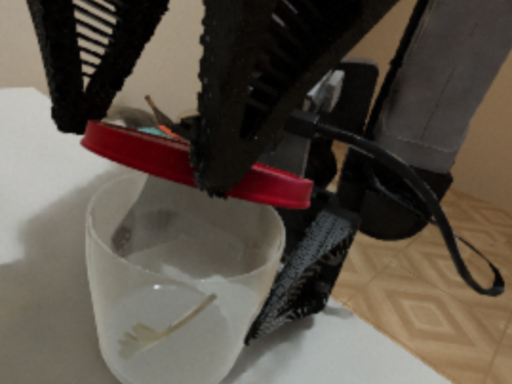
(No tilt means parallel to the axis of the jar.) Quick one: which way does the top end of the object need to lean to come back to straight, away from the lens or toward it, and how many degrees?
Toward the lens, 20°

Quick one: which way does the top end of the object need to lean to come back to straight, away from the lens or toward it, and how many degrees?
Toward the lens, 20°

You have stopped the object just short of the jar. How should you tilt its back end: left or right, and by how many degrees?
Left, 7°

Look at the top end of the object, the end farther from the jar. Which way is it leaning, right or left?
Right

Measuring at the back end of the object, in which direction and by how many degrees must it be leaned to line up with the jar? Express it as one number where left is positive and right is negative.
+7°
